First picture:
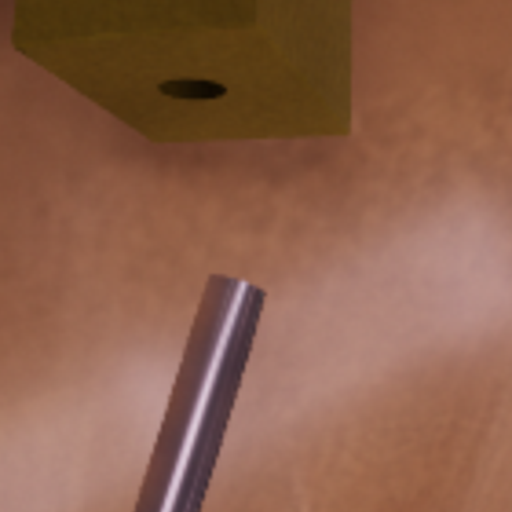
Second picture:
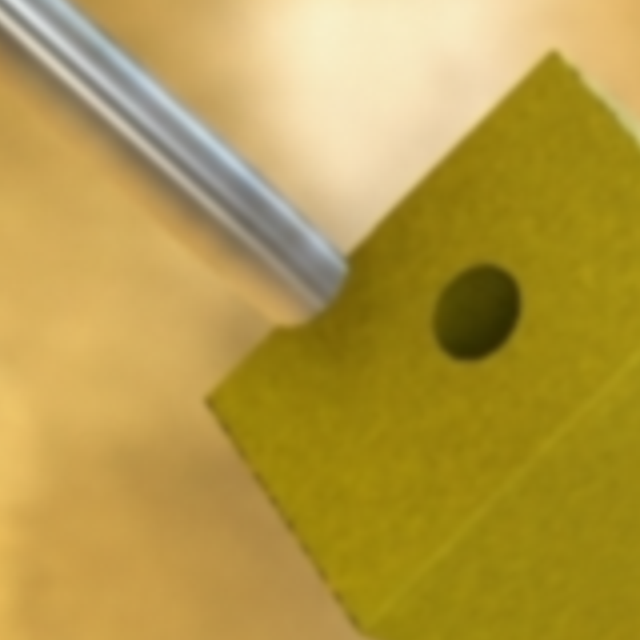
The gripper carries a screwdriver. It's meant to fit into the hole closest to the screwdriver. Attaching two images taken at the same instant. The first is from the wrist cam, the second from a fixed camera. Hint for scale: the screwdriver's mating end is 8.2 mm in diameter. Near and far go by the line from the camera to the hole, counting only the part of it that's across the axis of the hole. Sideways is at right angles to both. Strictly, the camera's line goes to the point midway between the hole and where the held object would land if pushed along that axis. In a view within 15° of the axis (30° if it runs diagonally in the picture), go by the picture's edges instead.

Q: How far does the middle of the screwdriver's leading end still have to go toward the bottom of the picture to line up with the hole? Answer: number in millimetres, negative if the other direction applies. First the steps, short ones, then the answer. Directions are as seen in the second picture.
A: Leading end at (307, 286), hole at (476, 312)
Gap along the axis ≈ 25.5 mm
Pushed straight in, it lands at (478, 389)
Its miss has a component of 64.2 px toward the bottom of the picture
Scale that way ≈ 11.49 px/mm
Offset = 64.2 / 11.49 = 5.6 mm
So: -5.6

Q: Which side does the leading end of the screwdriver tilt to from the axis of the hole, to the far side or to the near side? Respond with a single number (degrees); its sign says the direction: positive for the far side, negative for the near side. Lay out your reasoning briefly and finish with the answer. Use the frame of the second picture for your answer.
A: Leading end at (307, 286)
30 mm back along its center line: (51, 57)
If it were straight, that would be at (54, 133)
The difference has a component of 55.6 px to the far side
At about 9.61 px/mm, that's 55.6 / 9.61 = 5.8 mm
Its back end leans asin(5.8 / 30) = 11° that way, so its leading end points to the near side
So: -11

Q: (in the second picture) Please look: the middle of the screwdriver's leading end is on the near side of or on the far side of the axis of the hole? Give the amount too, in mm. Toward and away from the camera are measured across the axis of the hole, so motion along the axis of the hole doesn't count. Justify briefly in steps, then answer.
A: The second picture: leading end at (307, 286), hole at (476, 312)
The first picture: leading end at (237, 284), hole at (192, 89)
Let g be the gap along the axis, d the offset away from the second picture's camera, and s the offset downward in the second picture
s ≈ 5.6 mm
In the second picture it looks 12.2 mm out along the axis: 0.63 g + 0.78 d - 0.01 s = 12.2
In the first picture it looks 24.7 mm out along the axis: 0.95 g + 0.19 d + 0.24 s = 24.7
Solving: g = 25.6 mm, d = -4.9 mm
So: Near side, 4.9 mm

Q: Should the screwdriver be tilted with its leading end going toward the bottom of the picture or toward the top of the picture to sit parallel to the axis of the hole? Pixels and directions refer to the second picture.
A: Up
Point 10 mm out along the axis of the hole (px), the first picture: (188, 162)
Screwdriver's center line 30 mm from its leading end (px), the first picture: (168, 506)
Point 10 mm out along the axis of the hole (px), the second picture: (414, 272)
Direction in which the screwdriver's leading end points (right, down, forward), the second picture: [0.47, 0.57, 0.67]
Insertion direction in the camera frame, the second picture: [0.42, 0.39, 0.82]
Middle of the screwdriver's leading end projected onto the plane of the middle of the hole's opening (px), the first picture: (246, 96)

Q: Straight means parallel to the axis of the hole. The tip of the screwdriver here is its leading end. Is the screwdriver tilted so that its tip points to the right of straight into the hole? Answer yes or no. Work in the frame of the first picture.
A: yes
